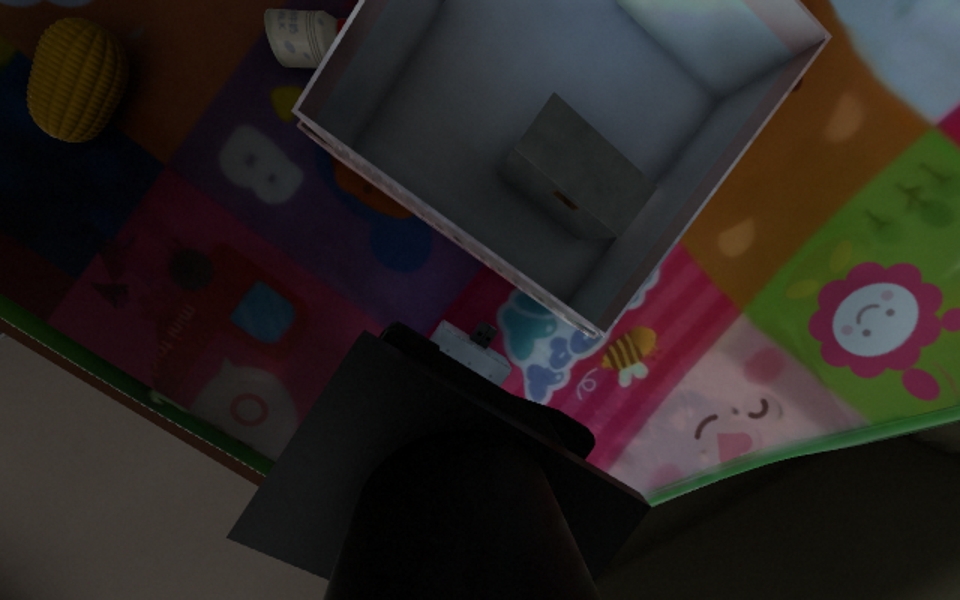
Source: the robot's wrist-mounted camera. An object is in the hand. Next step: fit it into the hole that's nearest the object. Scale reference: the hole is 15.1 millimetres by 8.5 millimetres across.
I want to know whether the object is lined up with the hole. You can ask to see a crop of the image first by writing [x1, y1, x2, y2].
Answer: [420, 170, 670, 420]
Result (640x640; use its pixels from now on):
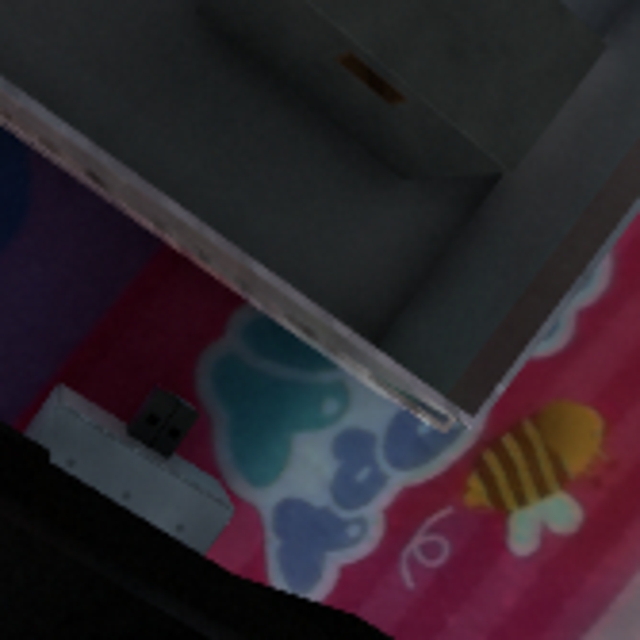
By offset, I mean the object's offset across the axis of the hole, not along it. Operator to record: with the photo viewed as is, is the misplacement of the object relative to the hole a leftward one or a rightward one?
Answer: Rightward
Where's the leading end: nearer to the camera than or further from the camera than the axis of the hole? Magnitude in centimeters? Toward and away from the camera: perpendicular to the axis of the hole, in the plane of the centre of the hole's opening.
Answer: Can't tell exactly from this view: somewhere between 0.70 cm nearer and 0.40 cm further. I'd look again from closer, or from another side.
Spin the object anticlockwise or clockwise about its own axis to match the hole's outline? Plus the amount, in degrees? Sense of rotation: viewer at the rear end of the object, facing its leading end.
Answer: Can't tell exactly from this view: probably between 28.0° clockwise and 7.0° anticlockwise. I'd look again from closer, or from another side.
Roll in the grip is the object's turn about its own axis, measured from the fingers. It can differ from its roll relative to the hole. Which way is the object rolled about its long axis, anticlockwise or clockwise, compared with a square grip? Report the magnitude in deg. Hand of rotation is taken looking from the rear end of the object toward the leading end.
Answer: Unclear from this view: probably between 15.0° clockwise and 20.0° anticlockwise. A closer look or another angle would help.
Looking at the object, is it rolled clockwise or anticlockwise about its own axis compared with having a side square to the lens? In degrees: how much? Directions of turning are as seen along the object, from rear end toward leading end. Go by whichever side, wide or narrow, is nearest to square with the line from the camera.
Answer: Unclear from this view: probably between 37.0° clockwise and 2.0° clockwise. I'd look again from closer, or from another side.
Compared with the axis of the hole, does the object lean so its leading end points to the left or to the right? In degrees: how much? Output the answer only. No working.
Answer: 1.6° left
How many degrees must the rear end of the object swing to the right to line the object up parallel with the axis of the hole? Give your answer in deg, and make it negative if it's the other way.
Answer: -1.6
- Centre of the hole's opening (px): (371, 79)
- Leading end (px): (178, 398)
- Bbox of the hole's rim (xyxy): [338, 54, 404, 102]
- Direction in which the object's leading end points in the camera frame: [0.56, -0.82, -0.08]
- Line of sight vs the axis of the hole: 70.8°
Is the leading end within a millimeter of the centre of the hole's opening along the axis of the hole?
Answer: No
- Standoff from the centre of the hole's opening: 8.28 cm
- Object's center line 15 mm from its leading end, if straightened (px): (140, 450)
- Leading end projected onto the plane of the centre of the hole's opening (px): (398, 97)
